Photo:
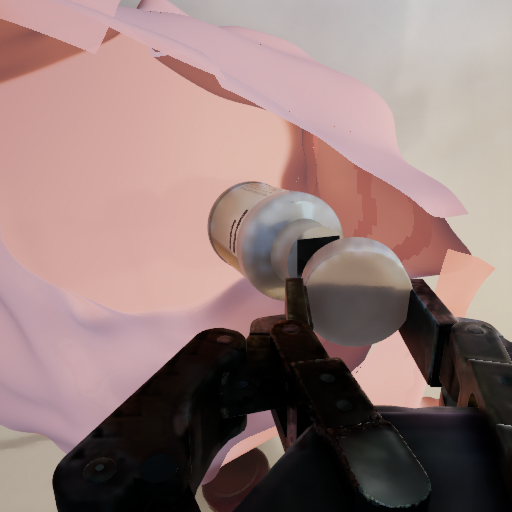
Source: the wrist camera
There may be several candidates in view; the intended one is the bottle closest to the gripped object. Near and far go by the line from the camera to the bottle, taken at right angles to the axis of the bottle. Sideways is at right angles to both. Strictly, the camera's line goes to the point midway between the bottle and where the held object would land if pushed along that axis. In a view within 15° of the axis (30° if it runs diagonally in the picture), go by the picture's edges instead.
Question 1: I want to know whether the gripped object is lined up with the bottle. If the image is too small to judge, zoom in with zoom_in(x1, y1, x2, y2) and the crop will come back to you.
zoom_in(200, 130, 440, 370)
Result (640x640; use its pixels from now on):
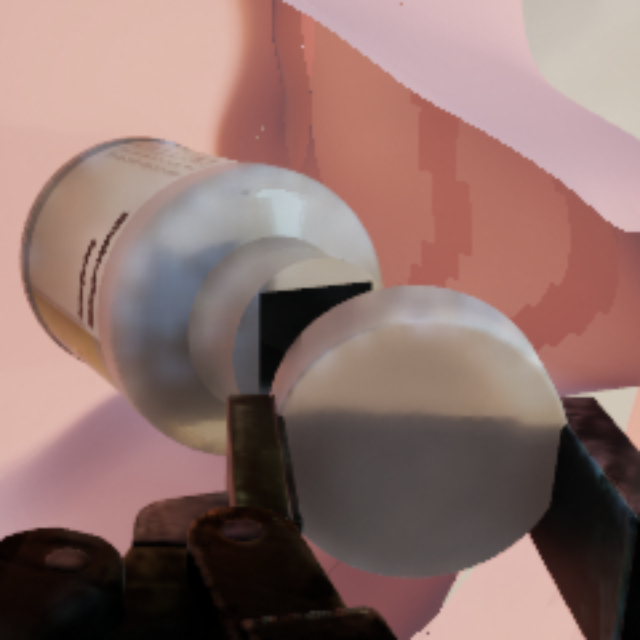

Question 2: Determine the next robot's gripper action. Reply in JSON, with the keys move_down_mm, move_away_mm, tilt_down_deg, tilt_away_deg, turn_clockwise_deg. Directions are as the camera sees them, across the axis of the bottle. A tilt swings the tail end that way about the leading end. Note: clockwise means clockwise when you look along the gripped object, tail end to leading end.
{"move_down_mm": -2.8, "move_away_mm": 2.7, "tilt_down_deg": -20, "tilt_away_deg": 19, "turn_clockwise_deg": 0}

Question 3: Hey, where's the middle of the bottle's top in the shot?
(316, 348)

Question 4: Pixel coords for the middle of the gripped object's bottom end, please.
(406, 414)

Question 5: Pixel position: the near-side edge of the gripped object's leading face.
(295, 340)

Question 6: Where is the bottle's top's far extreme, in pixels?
(384, 382)

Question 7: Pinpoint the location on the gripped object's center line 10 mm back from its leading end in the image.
(415, 447)

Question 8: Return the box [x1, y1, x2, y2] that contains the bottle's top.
[234, 257, 395, 436]

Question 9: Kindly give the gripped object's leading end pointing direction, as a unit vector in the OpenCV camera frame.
[0.08, -0.39, 0.92]

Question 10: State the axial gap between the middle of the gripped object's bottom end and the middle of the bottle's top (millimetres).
33 mm

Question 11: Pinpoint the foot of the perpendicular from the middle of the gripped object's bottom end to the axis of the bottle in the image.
(429, 403)

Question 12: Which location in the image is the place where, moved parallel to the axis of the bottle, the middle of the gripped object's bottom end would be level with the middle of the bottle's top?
(296, 356)
